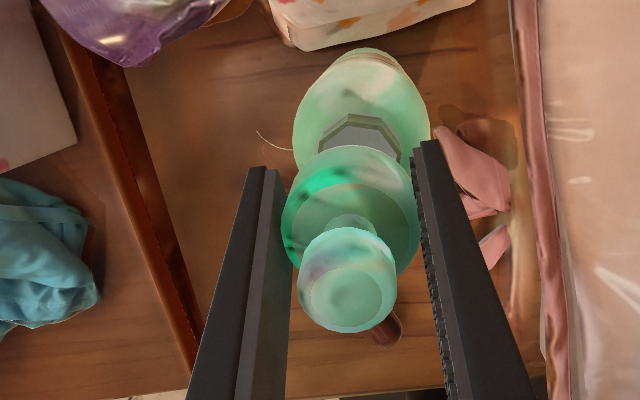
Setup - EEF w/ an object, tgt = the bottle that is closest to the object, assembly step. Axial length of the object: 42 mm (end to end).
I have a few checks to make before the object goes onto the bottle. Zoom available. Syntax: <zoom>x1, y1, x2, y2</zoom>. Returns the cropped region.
<zoom>220, 60, 520, 360</zoom>
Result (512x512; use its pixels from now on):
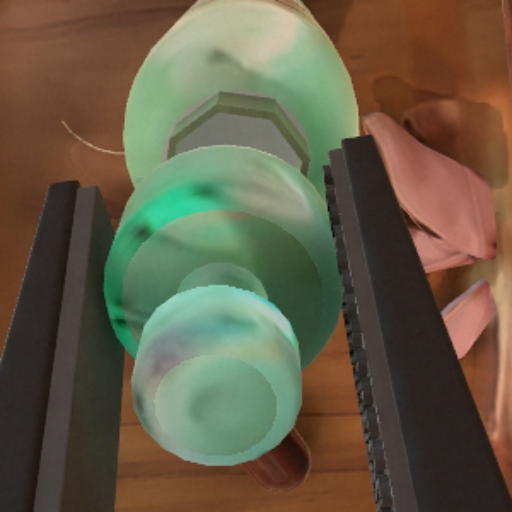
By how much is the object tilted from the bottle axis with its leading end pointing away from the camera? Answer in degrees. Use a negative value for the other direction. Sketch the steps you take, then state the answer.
If it were straight, the object would be seen about 20° from end-on
It's seen about 25° from end-on
Its tail end leans 25 - 20 = 5° farther from the camera, so its leading end points closer to the camera
Answer: -5
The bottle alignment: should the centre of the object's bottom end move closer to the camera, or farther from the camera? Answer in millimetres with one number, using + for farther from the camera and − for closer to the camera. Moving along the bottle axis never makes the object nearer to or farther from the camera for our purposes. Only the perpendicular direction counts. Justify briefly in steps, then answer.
Leading end at (225, 246), bottle at (234, 177)
Gap along the axis ≈ 29.1 mm
Pushed straight on, it lands at (231, 194)
Its miss has a component of 17.1 px farther from the camera
Scale that way ≈ 5.15 px/mm
Offset = 17.1 / 5.15 = 3.3 mm
Answer: -3.3
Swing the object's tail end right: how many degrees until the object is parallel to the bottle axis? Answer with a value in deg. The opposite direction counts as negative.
-2
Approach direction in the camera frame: [0.10, -0.33, 0.94]
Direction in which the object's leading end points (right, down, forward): [0.08, -0.42, 0.91]
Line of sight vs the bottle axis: 15°
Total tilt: 5°
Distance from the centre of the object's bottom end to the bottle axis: 3.3 mm
